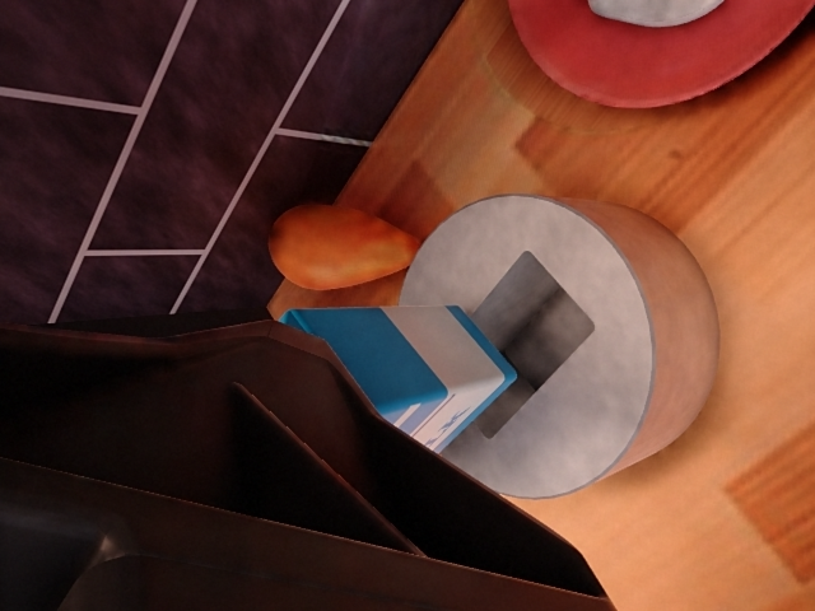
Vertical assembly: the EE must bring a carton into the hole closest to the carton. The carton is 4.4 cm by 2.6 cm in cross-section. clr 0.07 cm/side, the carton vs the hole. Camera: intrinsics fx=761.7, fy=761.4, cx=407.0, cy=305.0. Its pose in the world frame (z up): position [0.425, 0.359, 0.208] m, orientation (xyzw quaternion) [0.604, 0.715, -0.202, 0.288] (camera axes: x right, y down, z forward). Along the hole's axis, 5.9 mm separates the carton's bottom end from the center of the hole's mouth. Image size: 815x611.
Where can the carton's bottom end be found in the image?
(435, 392)

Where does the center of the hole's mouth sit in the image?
(507, 347)

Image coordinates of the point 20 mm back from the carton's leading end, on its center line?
(399, 400)

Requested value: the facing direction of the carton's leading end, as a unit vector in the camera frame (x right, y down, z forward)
[0.48, -0.01, 0.88]

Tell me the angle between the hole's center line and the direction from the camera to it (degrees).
34

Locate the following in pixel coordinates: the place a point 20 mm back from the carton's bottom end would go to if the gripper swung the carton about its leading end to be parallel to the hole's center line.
(385, 403)

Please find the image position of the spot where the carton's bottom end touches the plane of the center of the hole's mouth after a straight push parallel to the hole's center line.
(448, 388)

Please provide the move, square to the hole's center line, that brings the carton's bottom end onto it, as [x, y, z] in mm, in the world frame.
[-16.0, 17.3, 0.0]

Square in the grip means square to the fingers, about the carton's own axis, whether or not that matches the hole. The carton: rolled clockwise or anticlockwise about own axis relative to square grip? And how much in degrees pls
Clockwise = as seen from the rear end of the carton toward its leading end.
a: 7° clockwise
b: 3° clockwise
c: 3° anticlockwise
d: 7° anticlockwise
a

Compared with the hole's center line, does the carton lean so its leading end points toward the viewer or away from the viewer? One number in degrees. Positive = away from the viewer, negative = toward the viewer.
+13

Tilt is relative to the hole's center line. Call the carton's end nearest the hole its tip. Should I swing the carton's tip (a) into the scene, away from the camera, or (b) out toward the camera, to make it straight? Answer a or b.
b

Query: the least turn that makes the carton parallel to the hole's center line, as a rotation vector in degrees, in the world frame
[12, 5, 0]

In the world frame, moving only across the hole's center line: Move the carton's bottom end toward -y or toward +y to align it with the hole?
+y

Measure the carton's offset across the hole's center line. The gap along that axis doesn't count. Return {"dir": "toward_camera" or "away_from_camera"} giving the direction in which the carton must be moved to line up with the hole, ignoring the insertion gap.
{"dir": "toward_camera"}

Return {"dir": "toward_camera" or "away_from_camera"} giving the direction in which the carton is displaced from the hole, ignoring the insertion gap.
{"dir": "away_from_camera"}

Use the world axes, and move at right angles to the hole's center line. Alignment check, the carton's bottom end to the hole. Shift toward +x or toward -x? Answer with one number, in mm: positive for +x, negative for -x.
-16

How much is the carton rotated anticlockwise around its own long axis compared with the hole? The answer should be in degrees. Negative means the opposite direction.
-1

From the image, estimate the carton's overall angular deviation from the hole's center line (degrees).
13
